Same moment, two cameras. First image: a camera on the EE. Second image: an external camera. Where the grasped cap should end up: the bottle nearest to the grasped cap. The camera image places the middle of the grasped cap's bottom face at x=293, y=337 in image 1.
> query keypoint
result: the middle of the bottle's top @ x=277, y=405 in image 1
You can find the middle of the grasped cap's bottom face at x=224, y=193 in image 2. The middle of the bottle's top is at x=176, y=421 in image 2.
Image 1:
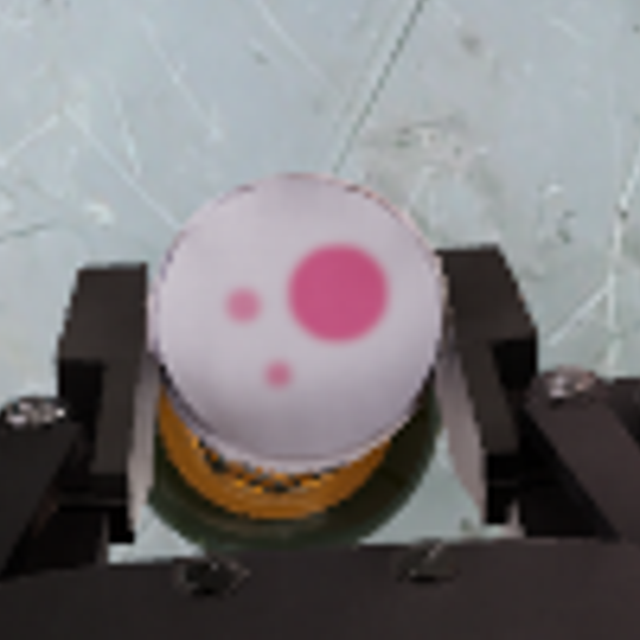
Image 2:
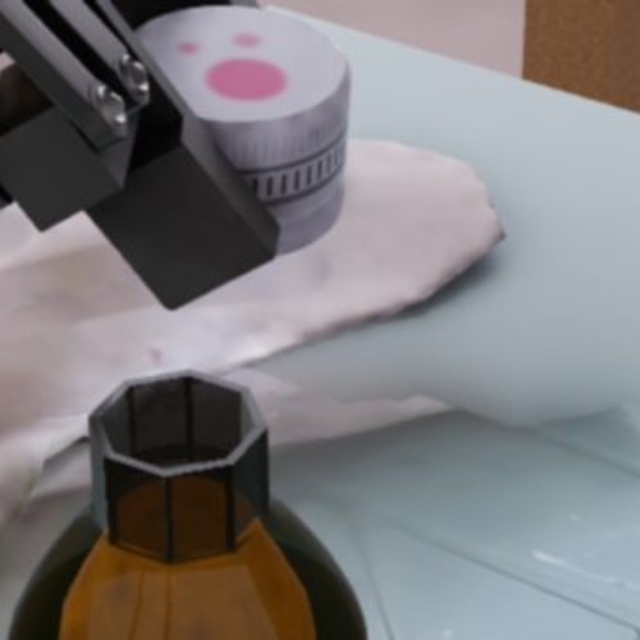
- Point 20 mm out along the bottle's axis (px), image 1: x=277, y=407
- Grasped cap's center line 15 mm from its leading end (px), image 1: x=298, y=321
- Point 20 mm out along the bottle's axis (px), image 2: x=170, y=294
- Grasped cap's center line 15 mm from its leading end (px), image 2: x=230, y=87
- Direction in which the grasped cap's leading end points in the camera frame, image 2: [-0.04, 0.78, 0.63]
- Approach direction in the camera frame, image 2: [0.03, 0.80, 0.60]
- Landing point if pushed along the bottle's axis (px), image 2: x=231, y=433
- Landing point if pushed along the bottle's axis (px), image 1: x=290, y=347
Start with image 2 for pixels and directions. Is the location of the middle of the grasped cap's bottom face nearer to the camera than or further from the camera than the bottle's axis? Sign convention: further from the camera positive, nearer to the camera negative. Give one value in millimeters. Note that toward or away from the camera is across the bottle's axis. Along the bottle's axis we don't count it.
-2.9
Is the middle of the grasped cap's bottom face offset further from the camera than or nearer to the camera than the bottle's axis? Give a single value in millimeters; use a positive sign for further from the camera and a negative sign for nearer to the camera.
-2.9
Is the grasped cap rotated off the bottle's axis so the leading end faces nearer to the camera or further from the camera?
Further
